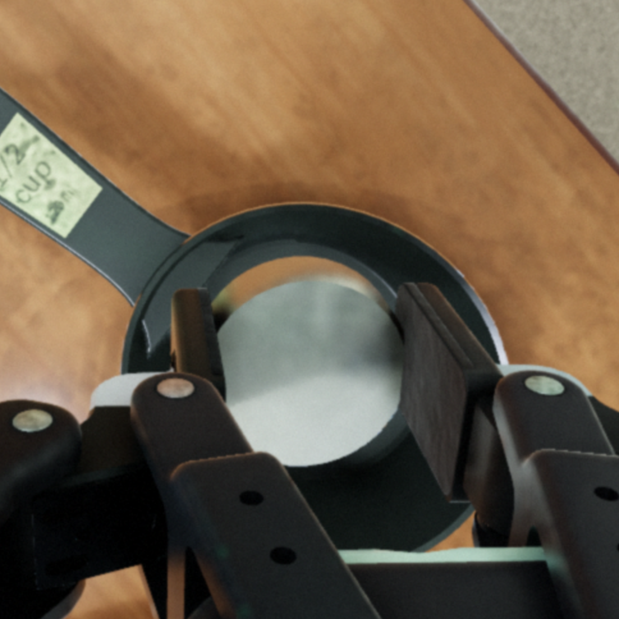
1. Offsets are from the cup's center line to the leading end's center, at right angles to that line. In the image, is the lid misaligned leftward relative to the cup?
Yes

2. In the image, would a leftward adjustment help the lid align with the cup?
No

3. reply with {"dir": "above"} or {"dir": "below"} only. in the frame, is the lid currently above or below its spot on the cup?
{"dir": "above"}

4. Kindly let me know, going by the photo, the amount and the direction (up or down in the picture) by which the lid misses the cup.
Up, 16.2 mm

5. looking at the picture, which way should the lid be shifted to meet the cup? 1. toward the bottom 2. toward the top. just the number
1

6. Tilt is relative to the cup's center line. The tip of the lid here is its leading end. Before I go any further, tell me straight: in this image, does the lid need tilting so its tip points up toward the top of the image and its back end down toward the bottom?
No

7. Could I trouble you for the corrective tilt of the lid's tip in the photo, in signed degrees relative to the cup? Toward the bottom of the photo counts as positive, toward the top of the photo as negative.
+11°

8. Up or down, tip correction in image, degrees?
Down 11°

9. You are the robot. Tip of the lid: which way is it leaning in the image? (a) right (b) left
b
